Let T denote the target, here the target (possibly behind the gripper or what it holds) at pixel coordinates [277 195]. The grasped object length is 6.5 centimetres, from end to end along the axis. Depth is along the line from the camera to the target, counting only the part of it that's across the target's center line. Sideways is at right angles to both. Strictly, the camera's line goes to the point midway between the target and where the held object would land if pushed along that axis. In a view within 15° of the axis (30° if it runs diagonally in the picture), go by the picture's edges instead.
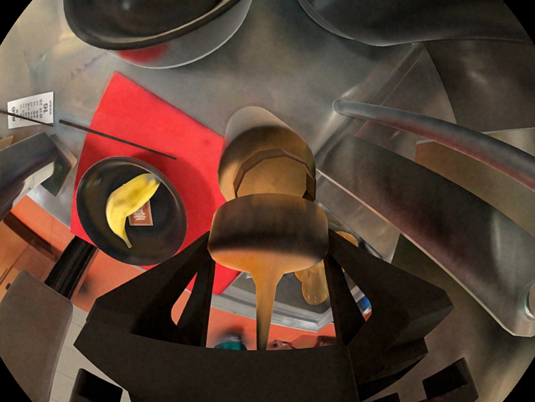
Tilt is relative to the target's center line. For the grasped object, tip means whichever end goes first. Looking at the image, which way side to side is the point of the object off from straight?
Right

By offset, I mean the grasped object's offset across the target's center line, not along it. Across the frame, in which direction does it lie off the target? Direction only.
left

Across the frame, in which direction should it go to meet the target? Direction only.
right

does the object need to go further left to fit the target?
no

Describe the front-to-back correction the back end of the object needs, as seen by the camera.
Leaning toward the camera

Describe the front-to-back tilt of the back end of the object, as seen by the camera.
Leaning away from the camera

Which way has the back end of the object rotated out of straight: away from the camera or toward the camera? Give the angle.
Away from the camera, 22°
